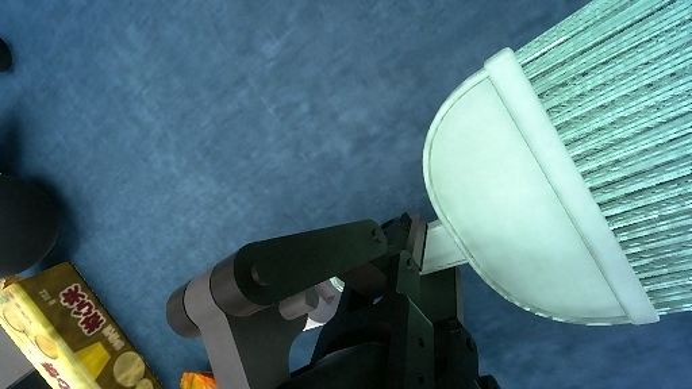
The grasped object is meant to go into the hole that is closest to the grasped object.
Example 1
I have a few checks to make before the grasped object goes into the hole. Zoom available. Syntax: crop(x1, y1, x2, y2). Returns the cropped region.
crop(270, 220, 410, 360)
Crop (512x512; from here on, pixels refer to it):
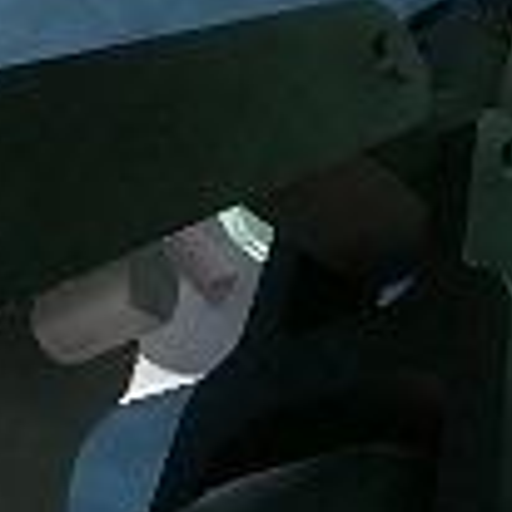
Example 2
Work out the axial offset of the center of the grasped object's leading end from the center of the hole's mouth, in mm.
14.9 mm
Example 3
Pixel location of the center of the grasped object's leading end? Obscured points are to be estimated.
[238, 222]
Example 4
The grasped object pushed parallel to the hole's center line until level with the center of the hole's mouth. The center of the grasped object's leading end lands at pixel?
[184, 246]
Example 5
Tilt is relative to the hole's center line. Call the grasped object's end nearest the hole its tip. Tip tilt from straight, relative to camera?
7° toward the camera.
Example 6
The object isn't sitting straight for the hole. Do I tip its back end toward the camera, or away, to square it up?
Toward
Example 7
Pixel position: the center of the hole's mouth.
[186, 246]
